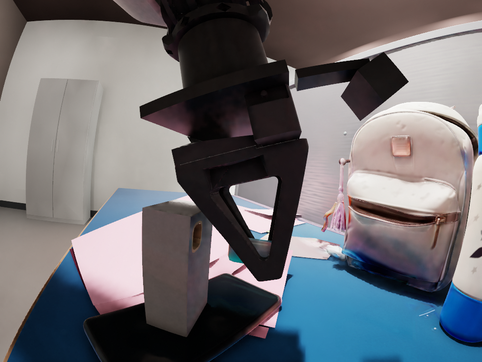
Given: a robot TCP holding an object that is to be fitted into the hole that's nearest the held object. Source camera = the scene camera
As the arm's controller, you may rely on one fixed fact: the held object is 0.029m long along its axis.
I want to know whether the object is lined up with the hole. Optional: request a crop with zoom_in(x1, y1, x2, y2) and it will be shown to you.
zoom_in(160, 200, 270, 310)
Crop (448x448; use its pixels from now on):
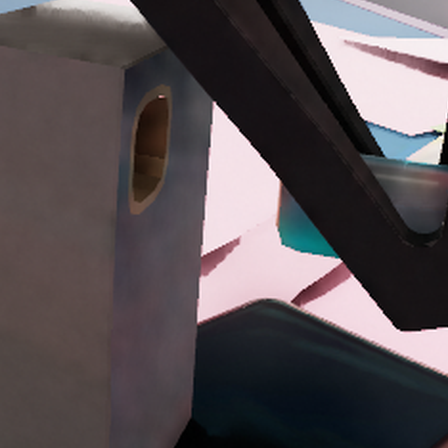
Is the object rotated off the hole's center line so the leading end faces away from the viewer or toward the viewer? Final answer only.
away
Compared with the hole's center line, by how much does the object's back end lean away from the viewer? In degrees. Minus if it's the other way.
-3.2
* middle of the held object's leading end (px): [282, 195]
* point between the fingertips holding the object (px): [441, 304]
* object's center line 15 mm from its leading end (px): [379, 210]
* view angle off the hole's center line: 72.1°
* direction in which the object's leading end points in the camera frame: [-0.97, -0.10, 0.20]
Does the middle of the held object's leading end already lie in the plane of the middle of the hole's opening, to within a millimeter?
no
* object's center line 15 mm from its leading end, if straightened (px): [379, 210]
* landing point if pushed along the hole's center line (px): [148, 171]
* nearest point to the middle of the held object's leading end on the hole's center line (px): [285, 171]
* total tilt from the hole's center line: 3.2°
